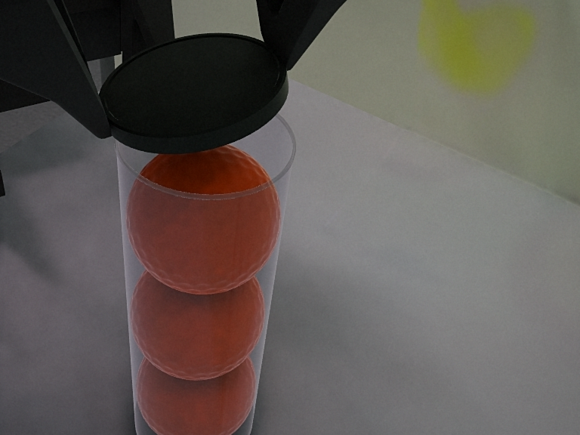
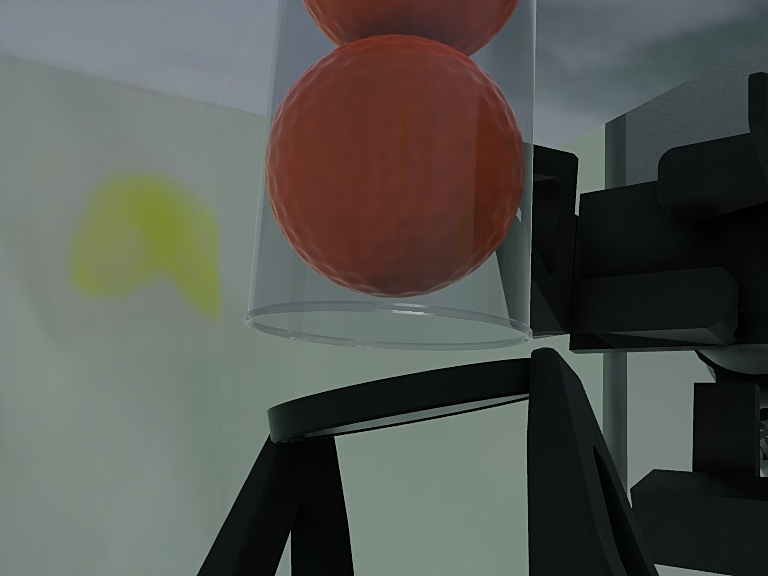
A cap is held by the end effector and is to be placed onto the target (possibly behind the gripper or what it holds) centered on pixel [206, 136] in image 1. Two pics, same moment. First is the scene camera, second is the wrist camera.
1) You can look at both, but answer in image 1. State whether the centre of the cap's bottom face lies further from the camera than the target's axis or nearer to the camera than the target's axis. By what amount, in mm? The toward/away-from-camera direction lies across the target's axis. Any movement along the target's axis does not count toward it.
further, 5.7 mm
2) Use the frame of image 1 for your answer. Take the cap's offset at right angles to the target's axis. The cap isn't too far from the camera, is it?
Yes, it is.
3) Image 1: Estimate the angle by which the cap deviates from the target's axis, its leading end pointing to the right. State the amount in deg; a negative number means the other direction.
13
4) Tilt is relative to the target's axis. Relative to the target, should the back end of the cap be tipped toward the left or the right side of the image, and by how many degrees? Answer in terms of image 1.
Toward the right side, 13 degrees
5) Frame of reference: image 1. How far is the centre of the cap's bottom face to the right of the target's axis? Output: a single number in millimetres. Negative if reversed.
-3.0
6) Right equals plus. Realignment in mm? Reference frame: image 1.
3.0 mm
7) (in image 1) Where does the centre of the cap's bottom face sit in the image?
[196, 96]
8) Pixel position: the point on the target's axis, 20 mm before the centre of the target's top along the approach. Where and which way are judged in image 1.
[209, 67]
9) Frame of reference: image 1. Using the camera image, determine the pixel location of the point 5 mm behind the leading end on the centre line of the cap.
[192, 79]
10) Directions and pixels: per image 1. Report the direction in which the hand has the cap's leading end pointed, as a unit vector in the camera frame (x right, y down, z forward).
[0.12, 0.73, 0.68]
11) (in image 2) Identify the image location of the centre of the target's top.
[387, 334]
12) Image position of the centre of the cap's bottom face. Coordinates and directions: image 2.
[408, 387]
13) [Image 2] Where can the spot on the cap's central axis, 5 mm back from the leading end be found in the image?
[413, 417]
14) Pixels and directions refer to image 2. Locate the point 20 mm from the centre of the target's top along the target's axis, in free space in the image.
[380, 460]
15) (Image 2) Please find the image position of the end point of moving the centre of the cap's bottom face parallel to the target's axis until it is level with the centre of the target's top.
[410, 339]
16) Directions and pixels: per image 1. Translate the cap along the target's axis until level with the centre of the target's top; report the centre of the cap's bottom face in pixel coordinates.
[195, 122]
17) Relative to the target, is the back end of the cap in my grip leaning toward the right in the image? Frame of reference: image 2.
Yes
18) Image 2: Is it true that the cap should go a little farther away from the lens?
No
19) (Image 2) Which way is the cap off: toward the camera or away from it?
Away from the camera, 5.2 mm.
